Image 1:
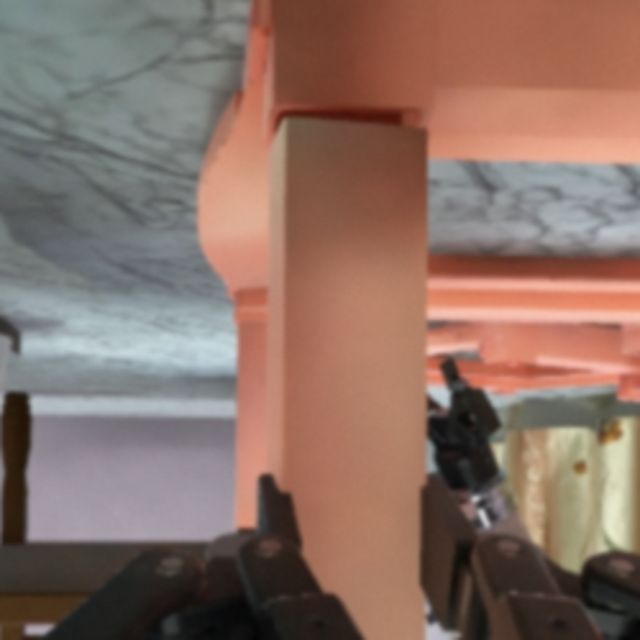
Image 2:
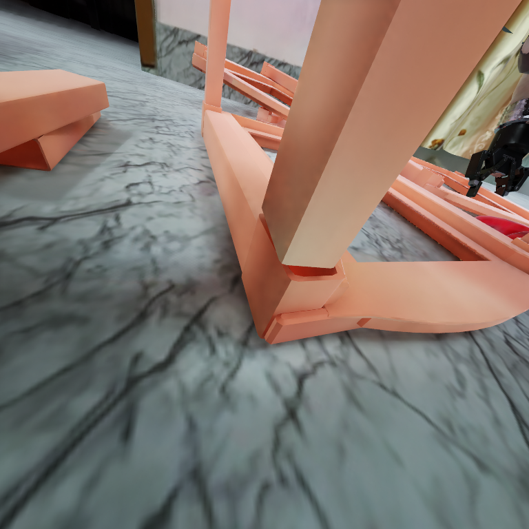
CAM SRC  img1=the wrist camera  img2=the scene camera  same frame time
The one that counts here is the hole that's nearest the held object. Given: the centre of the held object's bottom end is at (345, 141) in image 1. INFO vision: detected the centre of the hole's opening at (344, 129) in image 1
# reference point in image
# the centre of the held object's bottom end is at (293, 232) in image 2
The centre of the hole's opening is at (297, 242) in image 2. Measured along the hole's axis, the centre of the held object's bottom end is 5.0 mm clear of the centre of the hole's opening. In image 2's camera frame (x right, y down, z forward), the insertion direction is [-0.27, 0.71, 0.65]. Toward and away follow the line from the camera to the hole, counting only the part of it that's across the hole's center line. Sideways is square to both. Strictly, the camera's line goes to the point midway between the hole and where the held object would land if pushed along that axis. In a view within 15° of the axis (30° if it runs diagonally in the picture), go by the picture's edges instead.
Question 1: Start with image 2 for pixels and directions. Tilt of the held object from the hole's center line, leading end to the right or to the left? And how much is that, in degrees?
0.0°
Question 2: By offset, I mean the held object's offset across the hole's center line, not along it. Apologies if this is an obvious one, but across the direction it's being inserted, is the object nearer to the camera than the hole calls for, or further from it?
nearer
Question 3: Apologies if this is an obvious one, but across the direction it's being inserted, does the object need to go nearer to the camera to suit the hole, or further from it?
further
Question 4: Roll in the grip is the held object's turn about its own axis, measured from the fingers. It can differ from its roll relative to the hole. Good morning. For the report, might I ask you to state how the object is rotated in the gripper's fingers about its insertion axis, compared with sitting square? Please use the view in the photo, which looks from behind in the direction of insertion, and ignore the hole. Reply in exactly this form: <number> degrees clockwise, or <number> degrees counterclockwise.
7.5 degrees clockwise
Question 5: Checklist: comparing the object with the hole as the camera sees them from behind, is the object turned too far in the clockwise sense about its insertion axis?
Yes
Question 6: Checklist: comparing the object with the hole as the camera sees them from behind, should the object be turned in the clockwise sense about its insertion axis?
No
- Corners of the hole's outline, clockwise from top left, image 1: (277, 108), (428, 111), (404, 149), (270, 146)
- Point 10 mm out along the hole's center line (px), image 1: (344, 168)
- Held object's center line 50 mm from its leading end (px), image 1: (344, 339)
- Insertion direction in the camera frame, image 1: [0.01, -1.00, 0.02]
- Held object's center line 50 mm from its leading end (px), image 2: (377, 43)
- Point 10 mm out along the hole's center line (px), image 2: (307, 221)
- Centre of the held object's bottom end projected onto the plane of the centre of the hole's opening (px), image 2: (288, 243)
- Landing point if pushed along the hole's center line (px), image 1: (345, 121)
